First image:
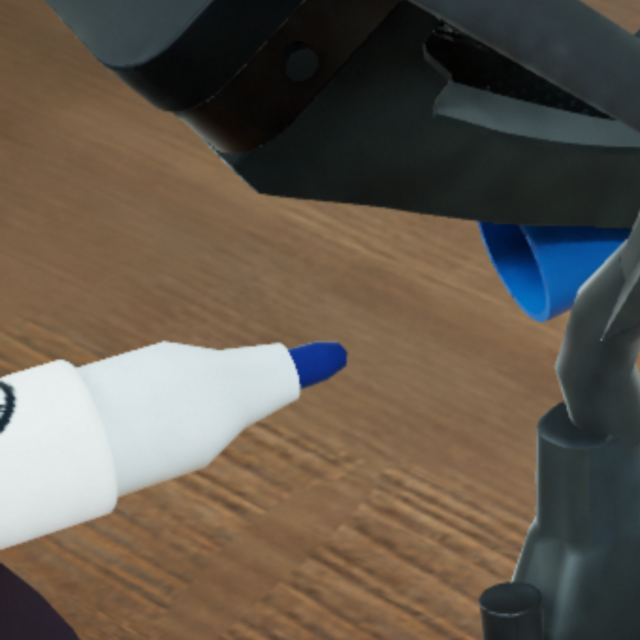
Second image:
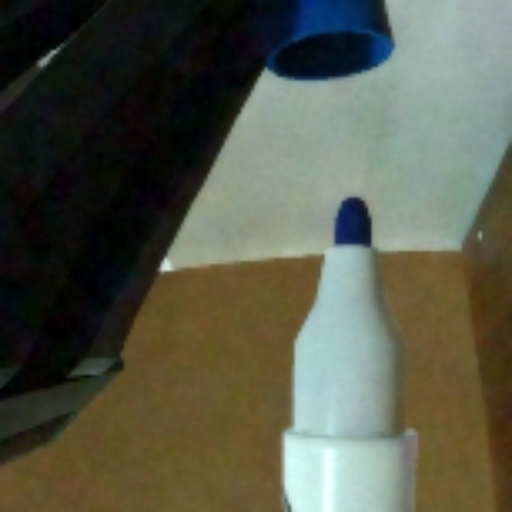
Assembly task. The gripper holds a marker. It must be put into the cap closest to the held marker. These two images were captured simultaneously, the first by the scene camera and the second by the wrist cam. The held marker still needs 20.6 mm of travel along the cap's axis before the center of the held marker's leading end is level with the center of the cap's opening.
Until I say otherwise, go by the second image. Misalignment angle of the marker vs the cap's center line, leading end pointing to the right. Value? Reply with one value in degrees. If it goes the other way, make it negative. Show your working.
Leading end at (353, 195)
30 mm back along its center line: (349, 450)
If it were straight, that would be at (391, 448)
The difference has a component of 41.5 px to the left
At about 8.63 px/mm, that's 41.5 / 8.63 = 4.8 mm
Its back end leans asin(4.8 / 30) = 9° that way, so its leading end points to the right
So: 9

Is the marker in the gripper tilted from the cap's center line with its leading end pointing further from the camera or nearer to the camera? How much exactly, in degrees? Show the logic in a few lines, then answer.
If it were straight, the marker would be seen about 76° from end-on
It's seen about 76° from end-on
Its back end leans 76 - 76 = 0°
So: 0°

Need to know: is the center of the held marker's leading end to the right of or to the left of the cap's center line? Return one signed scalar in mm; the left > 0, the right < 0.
0.2

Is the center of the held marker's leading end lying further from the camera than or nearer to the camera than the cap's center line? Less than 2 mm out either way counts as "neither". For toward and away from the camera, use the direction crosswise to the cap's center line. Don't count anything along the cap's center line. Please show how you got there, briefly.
The second image: leading end at (353, 195), cap at (330, 56)
The first image: leading end at (347, 352), cap at (511, 254)
Let g be the gap along the axis, d the offset away from the second image's camera, and s the offset to the right in the second image
s ≈ -0.2 mm
In the second image it looks 16.8 mm out along the axis: 0.89 g + 0.45 d = 16.8
In the first image it looks 1.8 mm across the axis (down is positive): -0.52 d + 0.85 s = 1.8
Solving: g = 20.8 mm, d = -3.8 mm
So: nearer

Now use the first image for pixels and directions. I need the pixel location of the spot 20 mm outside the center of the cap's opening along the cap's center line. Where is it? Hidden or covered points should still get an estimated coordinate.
(337, 337)

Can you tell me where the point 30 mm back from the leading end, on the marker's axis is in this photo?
(62, 443)

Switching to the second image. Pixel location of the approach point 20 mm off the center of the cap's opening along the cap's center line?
(355, 197)

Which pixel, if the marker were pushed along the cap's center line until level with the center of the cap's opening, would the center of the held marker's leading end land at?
(326, 44)

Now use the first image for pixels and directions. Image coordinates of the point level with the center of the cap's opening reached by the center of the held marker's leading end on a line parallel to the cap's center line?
(527, 266)

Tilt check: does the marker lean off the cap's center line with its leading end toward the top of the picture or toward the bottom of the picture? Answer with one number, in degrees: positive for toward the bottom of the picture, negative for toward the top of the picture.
7

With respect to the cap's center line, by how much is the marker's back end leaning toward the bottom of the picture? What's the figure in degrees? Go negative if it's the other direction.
-7

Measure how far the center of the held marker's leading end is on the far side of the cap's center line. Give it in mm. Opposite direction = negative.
-3.2
